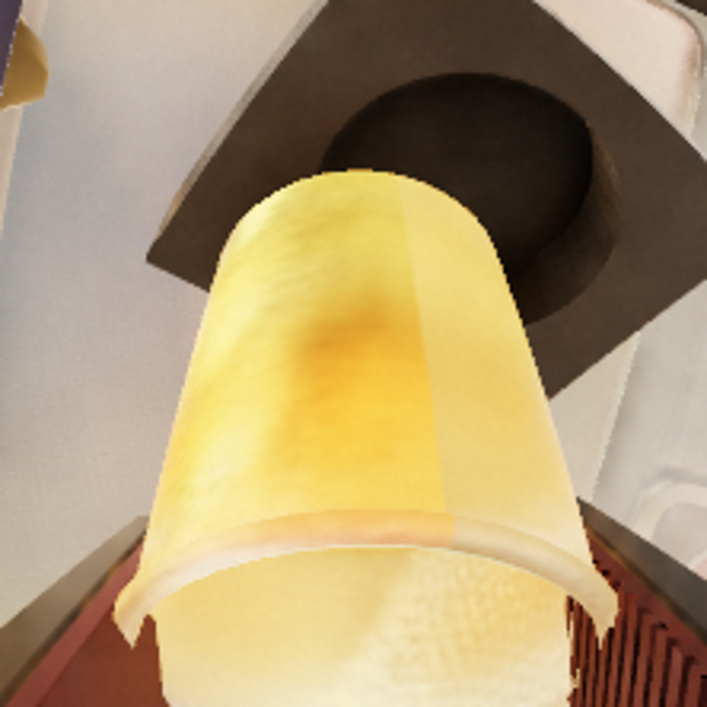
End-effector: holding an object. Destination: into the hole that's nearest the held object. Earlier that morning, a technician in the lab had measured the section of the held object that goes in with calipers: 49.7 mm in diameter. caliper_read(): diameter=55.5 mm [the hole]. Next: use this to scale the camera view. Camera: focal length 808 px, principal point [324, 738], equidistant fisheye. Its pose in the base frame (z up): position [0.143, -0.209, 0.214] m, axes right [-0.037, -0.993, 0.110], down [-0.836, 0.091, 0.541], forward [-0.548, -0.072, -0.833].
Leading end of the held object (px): [359, 278]

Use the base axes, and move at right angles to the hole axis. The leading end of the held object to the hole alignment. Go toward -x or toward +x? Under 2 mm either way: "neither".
+x

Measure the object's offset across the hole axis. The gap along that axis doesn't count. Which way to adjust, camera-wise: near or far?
Near.

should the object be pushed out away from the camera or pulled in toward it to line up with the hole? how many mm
pulled in toward the camera, 2.8 mm

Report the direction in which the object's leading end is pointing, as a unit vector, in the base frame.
[0.62, -0.12, -0.77]
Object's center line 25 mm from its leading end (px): [361, 383]

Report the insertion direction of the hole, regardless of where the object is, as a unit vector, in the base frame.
[0.49, -0.16, -0.86]
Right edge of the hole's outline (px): [621, 215]
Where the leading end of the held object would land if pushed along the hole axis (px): [360, 233]

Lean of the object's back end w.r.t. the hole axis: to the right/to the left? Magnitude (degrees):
Right, 1 deg
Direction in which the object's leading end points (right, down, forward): [0.01, -0.95, 0.31]
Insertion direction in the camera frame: [0.04, -0.89, 0.46]
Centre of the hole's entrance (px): [469, 214]

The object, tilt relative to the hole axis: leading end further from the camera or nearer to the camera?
Nearer

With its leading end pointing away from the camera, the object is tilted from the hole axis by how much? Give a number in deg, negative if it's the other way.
-9
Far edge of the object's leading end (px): [372, 369]

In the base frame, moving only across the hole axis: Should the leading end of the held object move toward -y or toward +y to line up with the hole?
-y
